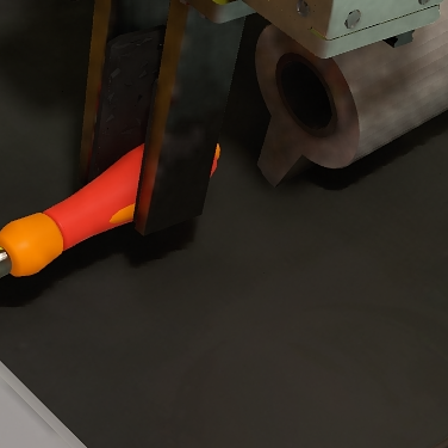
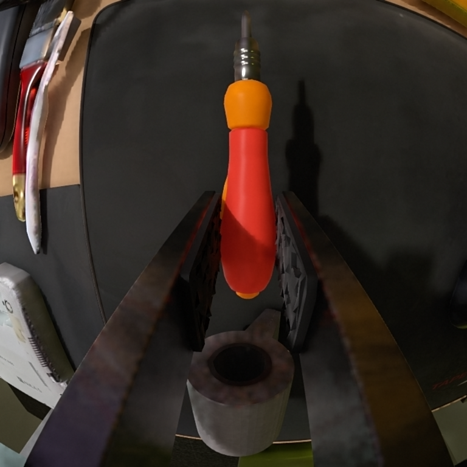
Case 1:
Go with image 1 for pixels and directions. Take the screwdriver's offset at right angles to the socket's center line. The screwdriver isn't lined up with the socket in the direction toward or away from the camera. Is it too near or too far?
Too far

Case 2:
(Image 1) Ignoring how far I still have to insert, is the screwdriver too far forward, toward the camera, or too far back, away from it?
It's too far back.

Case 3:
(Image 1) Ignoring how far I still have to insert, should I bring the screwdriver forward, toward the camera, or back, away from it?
I should bring it forward.
